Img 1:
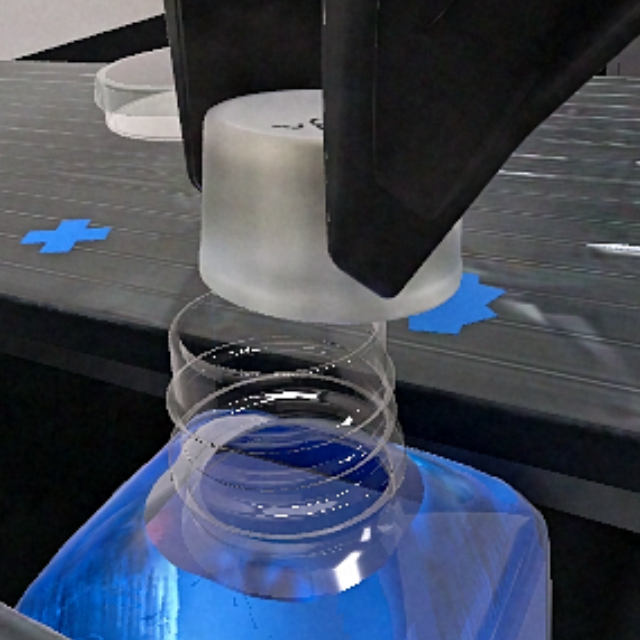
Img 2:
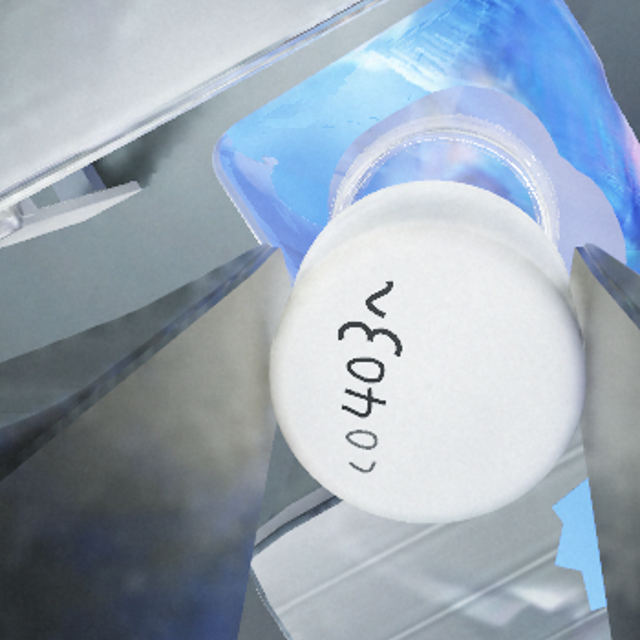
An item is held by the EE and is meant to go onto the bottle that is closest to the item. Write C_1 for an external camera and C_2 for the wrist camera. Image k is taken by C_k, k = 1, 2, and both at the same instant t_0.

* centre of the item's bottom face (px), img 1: (327, 268)
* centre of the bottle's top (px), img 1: (275, 320)
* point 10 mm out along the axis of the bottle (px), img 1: (269, 261)
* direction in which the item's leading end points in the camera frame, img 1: [0.01, 0.97, 0.25]
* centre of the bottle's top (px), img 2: (439, 245)
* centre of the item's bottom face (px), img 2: (434, 319)
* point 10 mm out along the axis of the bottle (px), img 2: (439, 255)
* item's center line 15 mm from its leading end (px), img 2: (431, 355)
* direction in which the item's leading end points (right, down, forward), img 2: [-0.05, -0.30, 0.95]
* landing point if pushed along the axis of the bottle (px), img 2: (435, 310)
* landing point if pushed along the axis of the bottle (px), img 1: (330, 303)

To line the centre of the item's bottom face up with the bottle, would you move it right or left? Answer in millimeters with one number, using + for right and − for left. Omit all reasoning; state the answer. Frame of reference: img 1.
-9

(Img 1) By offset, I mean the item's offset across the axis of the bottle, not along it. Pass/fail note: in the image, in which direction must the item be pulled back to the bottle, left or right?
Left

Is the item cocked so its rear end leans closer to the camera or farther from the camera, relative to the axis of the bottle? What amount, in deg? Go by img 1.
3° farther

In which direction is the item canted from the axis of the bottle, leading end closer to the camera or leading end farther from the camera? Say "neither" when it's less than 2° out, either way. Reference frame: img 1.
closer

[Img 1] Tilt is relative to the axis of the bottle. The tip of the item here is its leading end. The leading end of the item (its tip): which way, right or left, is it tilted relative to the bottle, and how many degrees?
Left, 5°

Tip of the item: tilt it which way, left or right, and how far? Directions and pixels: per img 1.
5° to the right

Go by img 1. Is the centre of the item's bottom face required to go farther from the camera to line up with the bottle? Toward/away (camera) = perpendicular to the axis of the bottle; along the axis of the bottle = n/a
no

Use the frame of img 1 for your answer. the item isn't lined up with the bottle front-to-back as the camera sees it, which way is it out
back, away from the camera

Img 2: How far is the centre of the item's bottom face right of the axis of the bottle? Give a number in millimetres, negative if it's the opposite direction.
-1

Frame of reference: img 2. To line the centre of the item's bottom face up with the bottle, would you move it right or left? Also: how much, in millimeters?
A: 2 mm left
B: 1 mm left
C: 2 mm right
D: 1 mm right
D

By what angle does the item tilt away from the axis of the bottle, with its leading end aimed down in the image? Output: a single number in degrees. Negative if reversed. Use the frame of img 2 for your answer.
-6

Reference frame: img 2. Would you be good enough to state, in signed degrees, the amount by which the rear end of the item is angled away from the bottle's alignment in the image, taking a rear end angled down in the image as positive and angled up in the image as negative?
+6°

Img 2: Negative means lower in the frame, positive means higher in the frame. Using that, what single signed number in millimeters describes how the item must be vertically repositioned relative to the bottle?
+10 mm

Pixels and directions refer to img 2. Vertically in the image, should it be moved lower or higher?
Higher
